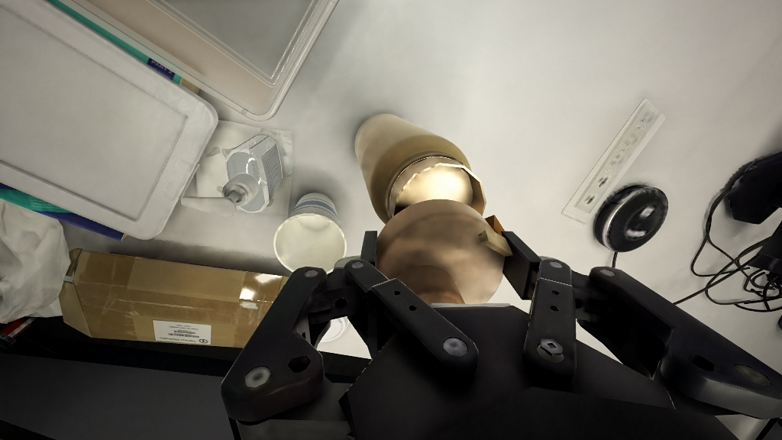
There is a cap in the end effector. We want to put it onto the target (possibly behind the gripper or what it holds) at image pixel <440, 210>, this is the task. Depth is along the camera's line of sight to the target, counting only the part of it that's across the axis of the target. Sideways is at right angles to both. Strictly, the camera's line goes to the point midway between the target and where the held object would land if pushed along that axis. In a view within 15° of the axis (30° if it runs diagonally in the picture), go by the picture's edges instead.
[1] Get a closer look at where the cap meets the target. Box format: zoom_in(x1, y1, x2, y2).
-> zoom_in(290, 140, 520, 370)
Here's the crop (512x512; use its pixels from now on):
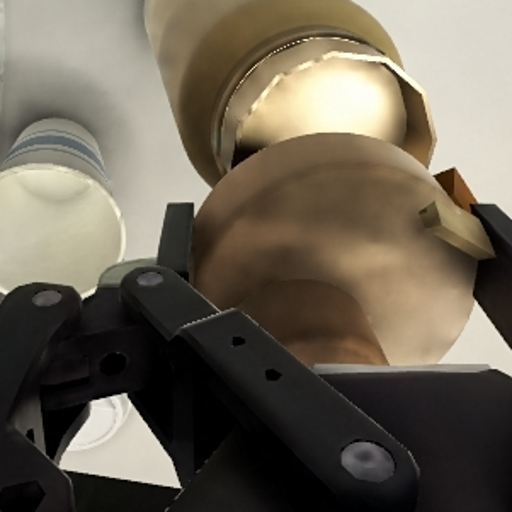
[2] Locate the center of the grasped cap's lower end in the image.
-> [319, 258]
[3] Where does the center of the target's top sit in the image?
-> [335, 157]
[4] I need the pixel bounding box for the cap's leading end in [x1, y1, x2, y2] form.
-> [185, 130, 450, 366]
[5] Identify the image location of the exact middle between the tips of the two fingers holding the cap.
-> [322, 222]
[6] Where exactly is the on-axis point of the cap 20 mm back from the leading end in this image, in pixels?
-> [337, 298]
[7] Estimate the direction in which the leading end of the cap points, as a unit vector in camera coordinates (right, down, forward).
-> [-0.09, -0.39, 0.92]
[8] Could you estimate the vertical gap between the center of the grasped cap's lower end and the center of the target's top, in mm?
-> 26.9 mm
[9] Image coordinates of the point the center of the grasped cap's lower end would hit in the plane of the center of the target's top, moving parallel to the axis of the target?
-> [292, 213]
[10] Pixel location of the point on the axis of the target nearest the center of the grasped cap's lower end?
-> [368, 196]
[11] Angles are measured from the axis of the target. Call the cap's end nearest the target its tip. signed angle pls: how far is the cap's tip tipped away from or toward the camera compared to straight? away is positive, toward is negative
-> +5°
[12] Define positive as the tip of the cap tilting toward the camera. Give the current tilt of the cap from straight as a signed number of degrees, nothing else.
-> -5
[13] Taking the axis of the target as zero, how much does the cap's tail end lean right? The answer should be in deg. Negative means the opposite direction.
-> -3
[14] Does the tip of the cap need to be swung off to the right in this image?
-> No.
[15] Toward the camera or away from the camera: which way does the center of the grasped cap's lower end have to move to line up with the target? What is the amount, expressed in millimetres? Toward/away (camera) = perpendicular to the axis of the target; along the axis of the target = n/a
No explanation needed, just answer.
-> Toward, 7.9 mm
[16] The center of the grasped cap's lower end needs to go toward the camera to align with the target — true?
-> Yes
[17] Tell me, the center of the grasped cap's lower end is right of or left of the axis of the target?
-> Left
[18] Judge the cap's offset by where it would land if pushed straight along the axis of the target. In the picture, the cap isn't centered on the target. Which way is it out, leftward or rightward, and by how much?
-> Leftward, 20.9 mm
